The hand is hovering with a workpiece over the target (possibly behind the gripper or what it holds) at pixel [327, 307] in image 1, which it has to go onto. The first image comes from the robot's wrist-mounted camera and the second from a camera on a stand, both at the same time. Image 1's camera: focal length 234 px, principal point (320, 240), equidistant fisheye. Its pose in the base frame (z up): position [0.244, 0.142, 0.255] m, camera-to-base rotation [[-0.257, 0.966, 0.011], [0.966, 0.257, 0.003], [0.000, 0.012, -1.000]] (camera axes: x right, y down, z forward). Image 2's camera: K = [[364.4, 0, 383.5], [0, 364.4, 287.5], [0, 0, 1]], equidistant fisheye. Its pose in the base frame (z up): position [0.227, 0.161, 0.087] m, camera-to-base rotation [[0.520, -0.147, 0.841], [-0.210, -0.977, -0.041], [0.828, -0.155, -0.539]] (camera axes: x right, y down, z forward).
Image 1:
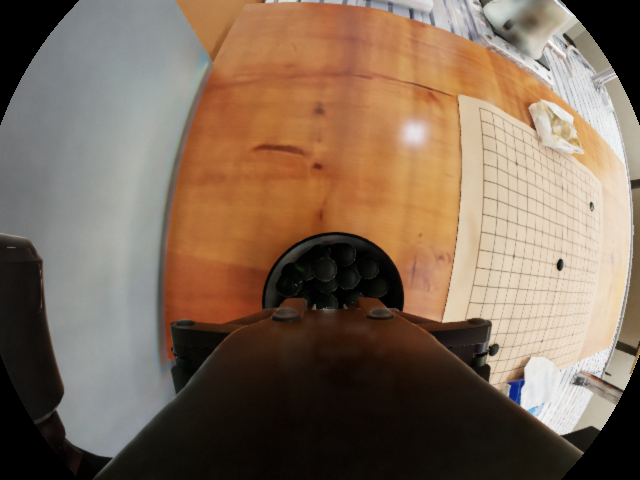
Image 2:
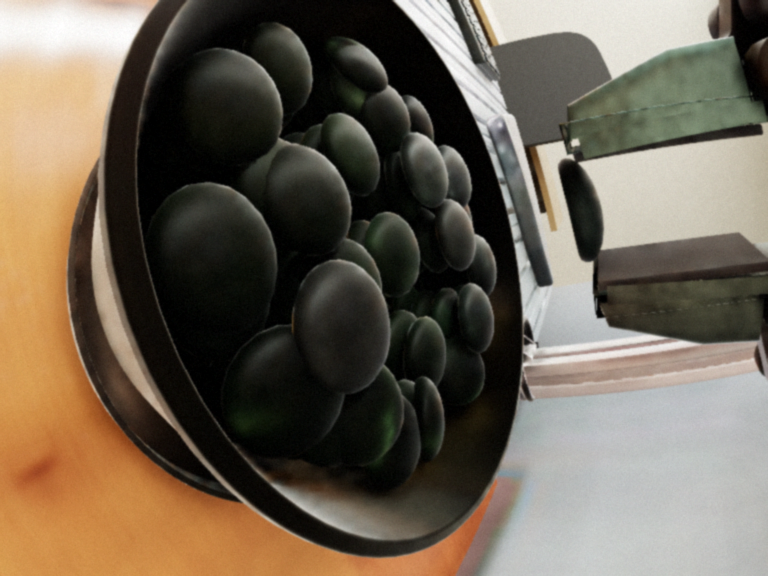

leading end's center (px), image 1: (329, 319)
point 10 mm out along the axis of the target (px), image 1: (328, 310)
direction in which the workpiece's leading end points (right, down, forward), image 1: [-0.01, -0.02, 1.00]
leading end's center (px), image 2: (569, 211)
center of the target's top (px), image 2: (410, 246)
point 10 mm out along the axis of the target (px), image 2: (448, 237)
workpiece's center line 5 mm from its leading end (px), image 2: (592, 206)
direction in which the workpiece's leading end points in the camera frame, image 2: [-0.83, 0.17, 0.54]
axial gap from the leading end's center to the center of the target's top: 37.9 mm
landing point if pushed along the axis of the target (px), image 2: (407, 248)
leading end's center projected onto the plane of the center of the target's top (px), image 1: (327, 305)

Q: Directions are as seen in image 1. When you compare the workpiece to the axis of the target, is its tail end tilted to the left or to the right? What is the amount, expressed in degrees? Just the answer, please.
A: 1° right

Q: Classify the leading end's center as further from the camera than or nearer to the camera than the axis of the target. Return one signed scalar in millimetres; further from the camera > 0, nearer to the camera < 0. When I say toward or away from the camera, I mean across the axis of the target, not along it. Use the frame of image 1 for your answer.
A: -1.7

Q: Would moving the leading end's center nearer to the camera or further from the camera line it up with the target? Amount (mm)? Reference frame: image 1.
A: 1.7 mm further

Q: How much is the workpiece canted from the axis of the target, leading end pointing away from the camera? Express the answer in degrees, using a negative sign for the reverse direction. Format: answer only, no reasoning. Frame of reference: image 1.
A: 0

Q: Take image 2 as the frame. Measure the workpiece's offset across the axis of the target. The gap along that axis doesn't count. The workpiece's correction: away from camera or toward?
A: Away from the camera.

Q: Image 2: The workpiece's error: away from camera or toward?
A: Toward the camera.
